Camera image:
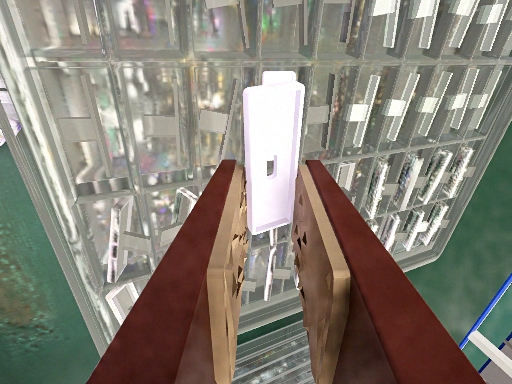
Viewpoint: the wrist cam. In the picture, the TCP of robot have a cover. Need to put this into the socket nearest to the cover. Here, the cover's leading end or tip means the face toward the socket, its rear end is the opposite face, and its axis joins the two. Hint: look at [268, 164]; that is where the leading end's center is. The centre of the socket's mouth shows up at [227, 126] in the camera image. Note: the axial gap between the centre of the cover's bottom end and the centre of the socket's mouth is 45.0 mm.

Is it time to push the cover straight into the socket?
No. Tilt the cover's rear end 4 degrees toward the top of the picture, pivoting on its leading end. Twist it 5 degrees clockwise, as seen from its rear end. Move the cover 5 mm to the right and 6 mm toward the bottom of the picture. Then push it straight in.
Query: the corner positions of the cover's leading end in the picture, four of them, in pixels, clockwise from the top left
[241, 87], [297, 79], [287, 215], [247, 228]
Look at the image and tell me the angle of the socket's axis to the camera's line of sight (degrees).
25 degrees
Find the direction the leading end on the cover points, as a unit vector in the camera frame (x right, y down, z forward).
[-0.42, -0.54, 0.73]
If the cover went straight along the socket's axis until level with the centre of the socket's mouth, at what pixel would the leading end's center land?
[214, 111]
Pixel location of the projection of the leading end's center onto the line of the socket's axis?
[284, 182]
